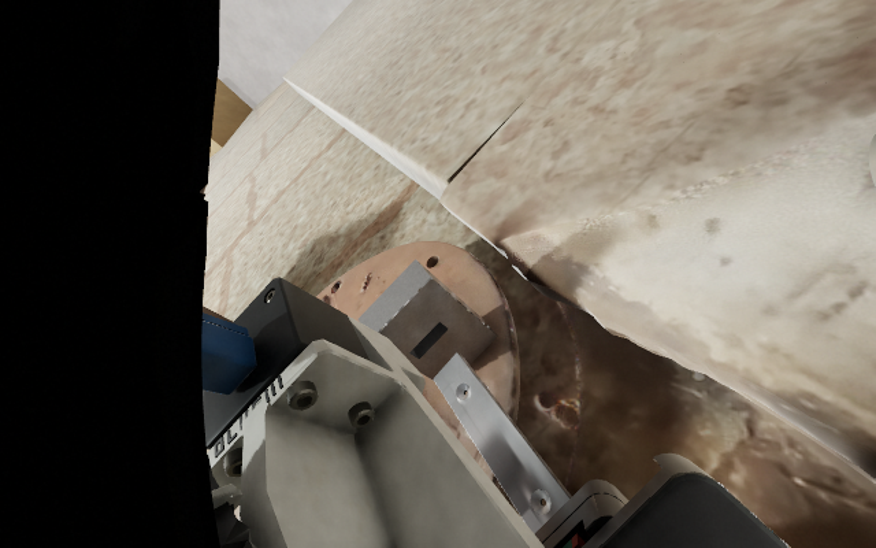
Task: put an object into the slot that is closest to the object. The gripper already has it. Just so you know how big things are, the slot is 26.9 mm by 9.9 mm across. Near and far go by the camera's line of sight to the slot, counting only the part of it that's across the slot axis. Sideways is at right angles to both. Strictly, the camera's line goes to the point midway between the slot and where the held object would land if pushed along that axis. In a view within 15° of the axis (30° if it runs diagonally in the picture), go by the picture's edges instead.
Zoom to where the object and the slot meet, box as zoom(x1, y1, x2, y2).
zoom(330, 230, 570, 470)
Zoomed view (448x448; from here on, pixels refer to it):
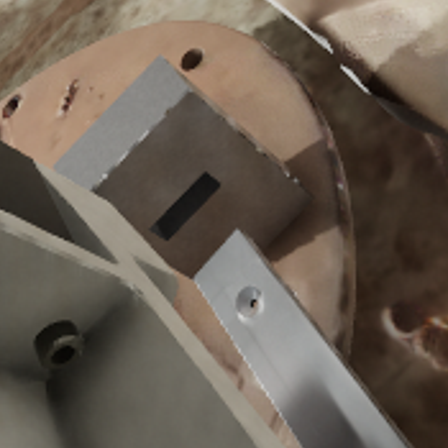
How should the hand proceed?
Tilt the object's rear end 3 degrees nearer to the camera, pivoting on its leading end. Turn it 4 degrees clockwise, as seen from its rear end. Shift the object 4.5 mm nearer to the camera. Then guide it straight in.
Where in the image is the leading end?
(219, 254)
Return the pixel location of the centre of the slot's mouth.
(185, 207)
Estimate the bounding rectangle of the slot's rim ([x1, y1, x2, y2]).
[148, 171, 222, 241]
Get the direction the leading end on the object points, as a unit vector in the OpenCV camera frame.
[-0.45, -0.48, 0.75]
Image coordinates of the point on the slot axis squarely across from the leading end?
(212, 247)
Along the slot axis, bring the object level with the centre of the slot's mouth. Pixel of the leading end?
(192, 214)
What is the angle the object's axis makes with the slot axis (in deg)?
4
